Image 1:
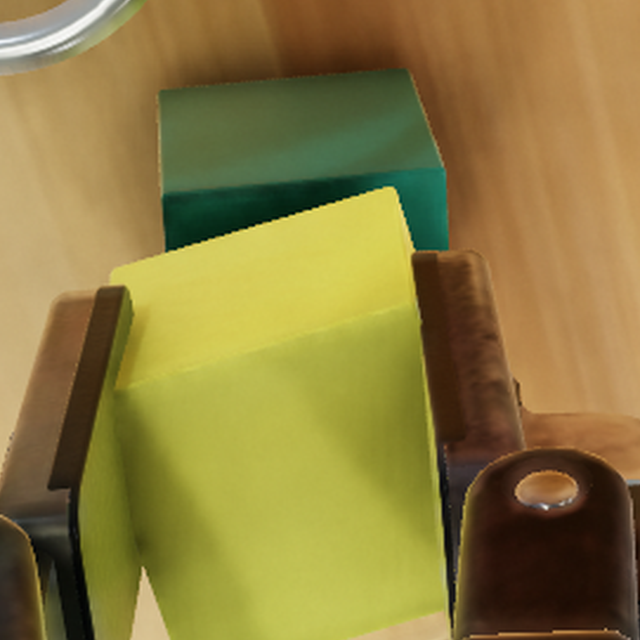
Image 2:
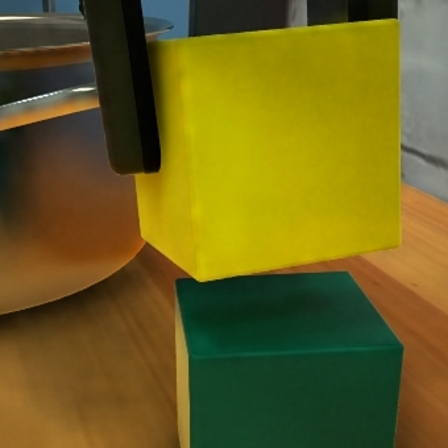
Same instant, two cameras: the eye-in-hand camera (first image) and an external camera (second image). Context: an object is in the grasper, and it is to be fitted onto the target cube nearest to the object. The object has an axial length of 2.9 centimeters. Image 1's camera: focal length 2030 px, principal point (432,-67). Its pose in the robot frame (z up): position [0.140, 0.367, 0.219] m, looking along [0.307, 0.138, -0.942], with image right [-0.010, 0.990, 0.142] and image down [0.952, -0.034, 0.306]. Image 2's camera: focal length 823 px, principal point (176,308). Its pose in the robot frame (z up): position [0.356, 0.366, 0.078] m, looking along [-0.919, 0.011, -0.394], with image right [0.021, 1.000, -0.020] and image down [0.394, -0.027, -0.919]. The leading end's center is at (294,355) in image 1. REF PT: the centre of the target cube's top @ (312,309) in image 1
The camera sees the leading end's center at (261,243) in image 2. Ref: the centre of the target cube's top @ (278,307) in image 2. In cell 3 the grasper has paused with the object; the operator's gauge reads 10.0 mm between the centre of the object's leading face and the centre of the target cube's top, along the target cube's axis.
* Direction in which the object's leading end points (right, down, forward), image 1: [-0.08, -0.22, 0.97]
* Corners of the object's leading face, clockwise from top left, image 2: (140,238), (308,212), (403,248), (197,284)
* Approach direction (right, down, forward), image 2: [0.02, 0.92, 0.39]

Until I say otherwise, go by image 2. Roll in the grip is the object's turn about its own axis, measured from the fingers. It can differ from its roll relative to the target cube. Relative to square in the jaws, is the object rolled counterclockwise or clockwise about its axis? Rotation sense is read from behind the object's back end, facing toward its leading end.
Counterclockwise

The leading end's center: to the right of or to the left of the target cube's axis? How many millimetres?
2.7 mm left
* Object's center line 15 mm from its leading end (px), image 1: (296,424)

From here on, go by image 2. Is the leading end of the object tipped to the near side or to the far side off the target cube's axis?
Near side

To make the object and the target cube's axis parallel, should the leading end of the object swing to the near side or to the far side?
Far side

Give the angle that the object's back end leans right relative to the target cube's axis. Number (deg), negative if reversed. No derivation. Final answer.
-4.4

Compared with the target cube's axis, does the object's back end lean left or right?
Left
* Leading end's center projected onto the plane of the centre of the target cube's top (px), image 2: (259,306)
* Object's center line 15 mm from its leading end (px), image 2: (255,139)
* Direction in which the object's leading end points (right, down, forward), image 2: [0.09, 0.95, 0.31]
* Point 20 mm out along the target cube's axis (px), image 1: (331,410)

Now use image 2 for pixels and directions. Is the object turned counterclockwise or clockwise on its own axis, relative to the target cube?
Counterclockwise
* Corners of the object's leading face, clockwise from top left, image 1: (109,267), (393,182), (473,439), (198,522)
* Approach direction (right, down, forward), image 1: [-0.14, -0.31, 0.94]
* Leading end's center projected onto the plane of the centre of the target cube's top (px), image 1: (287,307)

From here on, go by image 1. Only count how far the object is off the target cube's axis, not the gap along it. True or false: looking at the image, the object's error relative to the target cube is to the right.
False

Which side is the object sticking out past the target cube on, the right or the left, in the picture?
left
